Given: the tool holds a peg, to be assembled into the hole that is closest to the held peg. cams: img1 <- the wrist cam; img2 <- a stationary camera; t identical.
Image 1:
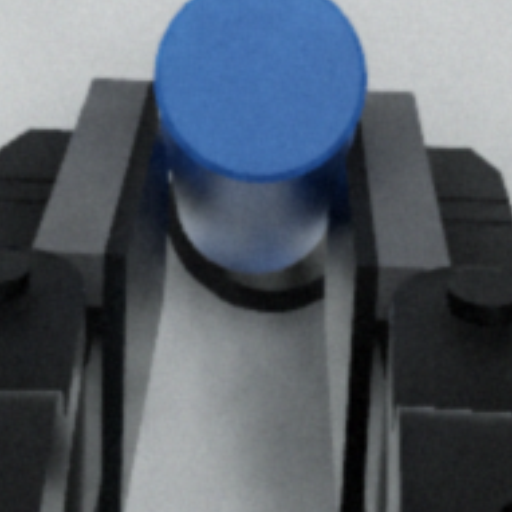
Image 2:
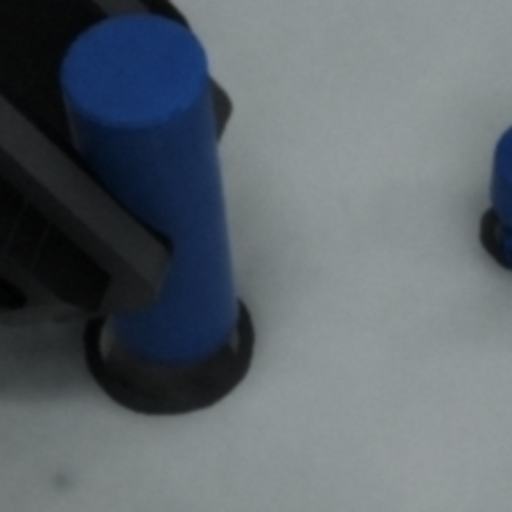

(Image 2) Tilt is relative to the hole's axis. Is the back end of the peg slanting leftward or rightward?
It slants leftward.
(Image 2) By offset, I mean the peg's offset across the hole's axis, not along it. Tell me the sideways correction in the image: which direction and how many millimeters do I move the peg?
Left, 0.9 mm
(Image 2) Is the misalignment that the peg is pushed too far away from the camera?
Yes
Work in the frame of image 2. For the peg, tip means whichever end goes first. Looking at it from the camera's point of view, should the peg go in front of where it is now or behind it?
front
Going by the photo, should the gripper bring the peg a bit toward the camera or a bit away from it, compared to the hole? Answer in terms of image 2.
A bit toward the camera, 1.8 mm.
